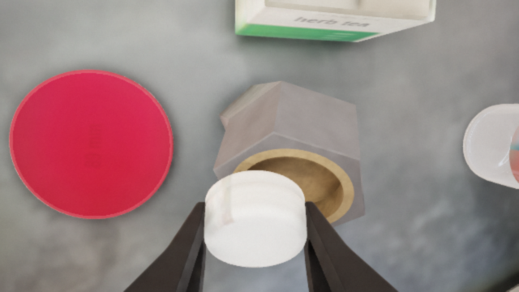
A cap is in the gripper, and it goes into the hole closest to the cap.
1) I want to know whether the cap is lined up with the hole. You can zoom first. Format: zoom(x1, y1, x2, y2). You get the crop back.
zoom(110, 2, 400, 292)
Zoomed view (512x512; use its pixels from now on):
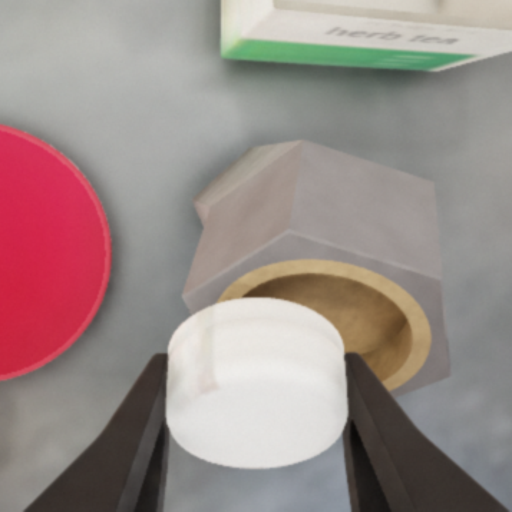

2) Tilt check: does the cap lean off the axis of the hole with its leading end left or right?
Left

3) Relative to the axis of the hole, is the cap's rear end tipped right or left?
Right

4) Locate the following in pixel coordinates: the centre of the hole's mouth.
(319, 338)

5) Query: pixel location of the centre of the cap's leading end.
(256, 353)

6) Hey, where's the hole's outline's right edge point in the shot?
(410, 352)

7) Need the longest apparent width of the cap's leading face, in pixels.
174

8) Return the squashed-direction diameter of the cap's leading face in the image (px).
108

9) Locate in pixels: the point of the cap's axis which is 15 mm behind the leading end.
(257, 406)

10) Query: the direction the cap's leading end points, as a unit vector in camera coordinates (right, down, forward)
[-0.02, -0.69, 0.73]

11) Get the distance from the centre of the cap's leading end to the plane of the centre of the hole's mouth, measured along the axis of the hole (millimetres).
9

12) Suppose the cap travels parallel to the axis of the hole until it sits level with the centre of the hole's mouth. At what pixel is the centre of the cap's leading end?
(261, 325)
